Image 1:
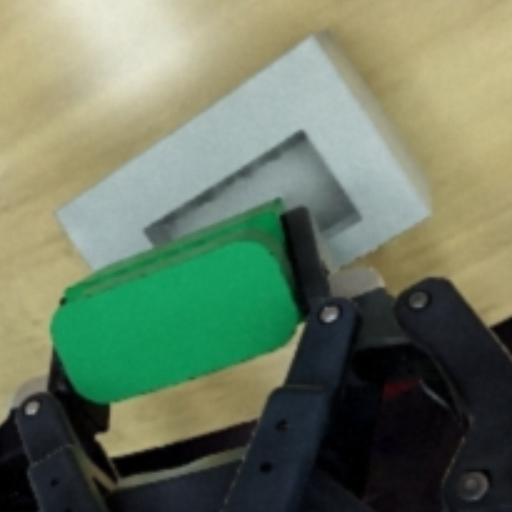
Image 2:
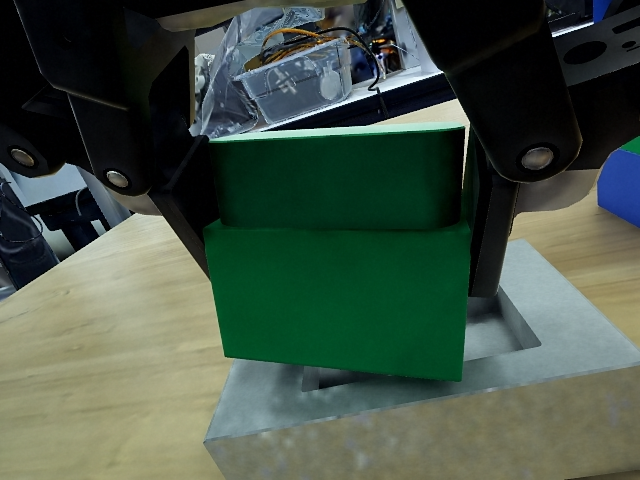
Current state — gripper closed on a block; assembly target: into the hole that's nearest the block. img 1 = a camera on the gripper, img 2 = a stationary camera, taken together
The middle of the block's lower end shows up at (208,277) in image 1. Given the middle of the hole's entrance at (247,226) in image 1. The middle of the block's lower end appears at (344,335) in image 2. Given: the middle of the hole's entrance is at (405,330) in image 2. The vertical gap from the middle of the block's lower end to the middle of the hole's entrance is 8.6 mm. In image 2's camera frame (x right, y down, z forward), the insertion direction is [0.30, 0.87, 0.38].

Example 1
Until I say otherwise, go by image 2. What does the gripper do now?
Tilt the block's back end 14.0° left and 3.5° to the near side, pivoting on its leading end. Roll it 9.8° counterclockwise, as seen from its back end. Shift the block 18.2 mm right and 4.7 mm to the far side. Then guide it straight in.
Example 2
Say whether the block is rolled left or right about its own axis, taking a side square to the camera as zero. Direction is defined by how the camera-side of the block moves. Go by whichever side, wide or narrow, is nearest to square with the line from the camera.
left
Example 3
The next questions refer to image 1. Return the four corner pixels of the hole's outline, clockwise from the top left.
(141,229), (302,128), (363,219), (197,310)
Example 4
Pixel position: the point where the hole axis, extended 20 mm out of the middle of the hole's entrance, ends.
(230,248)
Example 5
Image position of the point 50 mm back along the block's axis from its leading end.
(175,318)
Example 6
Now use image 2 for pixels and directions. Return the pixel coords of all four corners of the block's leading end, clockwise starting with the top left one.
(264,302), (452,314), (462,383), (223,357)
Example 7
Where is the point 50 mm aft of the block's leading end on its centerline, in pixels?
(334,164)
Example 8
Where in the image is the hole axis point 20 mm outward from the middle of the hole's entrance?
(390,277)
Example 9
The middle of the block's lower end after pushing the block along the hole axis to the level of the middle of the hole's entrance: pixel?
(351,357)
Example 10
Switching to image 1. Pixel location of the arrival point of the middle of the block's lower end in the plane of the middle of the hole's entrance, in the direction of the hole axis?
(216,267)
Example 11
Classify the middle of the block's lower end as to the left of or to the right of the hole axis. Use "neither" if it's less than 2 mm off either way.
left
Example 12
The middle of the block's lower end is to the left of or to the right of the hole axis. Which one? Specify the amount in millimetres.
left, 10.2 mm
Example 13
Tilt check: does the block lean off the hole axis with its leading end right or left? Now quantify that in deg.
left, 7.9°
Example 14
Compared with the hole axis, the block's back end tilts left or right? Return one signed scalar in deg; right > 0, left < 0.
7.9
